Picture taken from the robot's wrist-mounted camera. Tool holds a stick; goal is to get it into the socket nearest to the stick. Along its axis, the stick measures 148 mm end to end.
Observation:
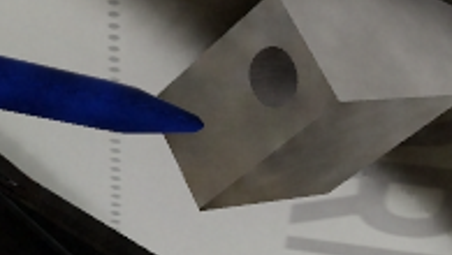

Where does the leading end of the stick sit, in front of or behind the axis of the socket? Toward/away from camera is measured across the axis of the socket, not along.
Behind
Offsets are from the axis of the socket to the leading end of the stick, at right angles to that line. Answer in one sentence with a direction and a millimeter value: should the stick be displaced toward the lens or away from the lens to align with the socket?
It should be displaced 6.1 mm toward the lens.
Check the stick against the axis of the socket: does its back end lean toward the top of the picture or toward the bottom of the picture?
Up
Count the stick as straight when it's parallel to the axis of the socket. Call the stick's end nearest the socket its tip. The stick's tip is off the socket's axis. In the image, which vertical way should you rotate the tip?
Up
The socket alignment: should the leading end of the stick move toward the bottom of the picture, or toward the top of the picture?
Up
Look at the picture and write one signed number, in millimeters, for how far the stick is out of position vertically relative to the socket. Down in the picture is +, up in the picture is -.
+5.9 mm
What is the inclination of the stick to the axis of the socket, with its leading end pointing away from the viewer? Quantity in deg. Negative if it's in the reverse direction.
-5
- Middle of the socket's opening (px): (272, 77)
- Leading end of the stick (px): (201, 125)
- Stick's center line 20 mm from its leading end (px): (81, 100)
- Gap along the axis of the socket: 8.2 mm
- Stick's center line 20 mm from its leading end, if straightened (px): (89, 133)
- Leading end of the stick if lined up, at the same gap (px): (232, 78)
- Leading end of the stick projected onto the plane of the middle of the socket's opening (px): (242, 122)
